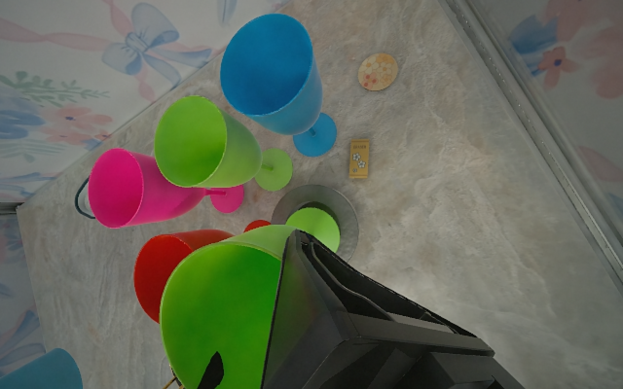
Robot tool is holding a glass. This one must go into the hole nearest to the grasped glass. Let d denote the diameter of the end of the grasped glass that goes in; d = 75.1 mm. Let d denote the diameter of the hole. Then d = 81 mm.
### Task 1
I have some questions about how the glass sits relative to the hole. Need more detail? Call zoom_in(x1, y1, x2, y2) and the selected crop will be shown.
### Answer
zoom_in(150, 90, 430, 370)
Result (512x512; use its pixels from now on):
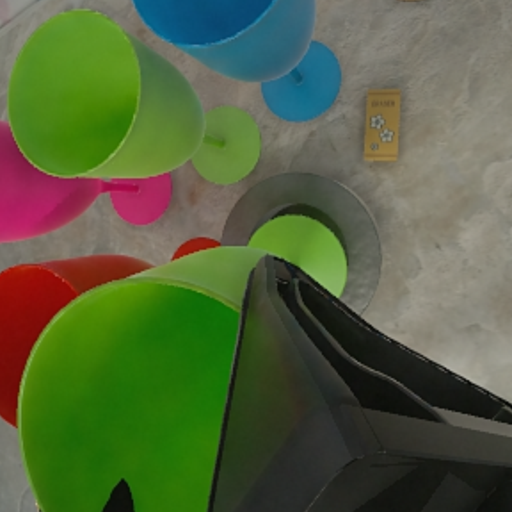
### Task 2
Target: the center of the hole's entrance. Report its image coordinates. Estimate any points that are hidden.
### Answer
(295, 255)
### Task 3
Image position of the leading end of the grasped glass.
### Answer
(294, 267)
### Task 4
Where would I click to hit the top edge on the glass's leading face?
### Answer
(293, 214)
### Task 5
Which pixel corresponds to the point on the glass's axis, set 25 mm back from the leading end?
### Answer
(286, 277)
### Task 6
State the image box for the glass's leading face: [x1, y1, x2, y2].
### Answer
[244, 214, 347, 319]
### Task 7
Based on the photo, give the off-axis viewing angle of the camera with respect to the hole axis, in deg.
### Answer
18°
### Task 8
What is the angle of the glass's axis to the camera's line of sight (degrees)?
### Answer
19°
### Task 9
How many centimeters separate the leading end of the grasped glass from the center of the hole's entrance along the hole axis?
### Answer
Can't tell exactly at this size: about 0.00 to 2.70 cm. A closer look would help.
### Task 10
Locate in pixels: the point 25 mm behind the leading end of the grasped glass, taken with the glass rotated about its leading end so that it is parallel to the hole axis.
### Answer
(283, 274)
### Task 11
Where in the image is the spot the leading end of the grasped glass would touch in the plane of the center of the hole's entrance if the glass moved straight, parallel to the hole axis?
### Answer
(300, 262)
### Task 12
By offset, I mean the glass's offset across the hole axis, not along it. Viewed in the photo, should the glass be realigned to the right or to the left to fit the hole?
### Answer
Left
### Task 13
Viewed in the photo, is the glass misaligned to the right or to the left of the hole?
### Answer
Right
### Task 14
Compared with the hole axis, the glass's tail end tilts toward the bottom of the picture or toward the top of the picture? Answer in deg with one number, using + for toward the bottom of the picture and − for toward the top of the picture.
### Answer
4
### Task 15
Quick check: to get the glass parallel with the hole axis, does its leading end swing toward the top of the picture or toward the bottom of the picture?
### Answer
down
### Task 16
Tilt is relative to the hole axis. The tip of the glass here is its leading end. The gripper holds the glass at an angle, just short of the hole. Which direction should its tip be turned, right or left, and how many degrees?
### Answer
Right, 4 degrees
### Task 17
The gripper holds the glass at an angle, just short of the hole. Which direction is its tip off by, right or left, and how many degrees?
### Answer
Left, 4 degrees
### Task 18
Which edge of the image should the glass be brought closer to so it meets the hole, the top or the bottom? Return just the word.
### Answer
top
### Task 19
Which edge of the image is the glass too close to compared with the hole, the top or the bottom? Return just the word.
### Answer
bottom
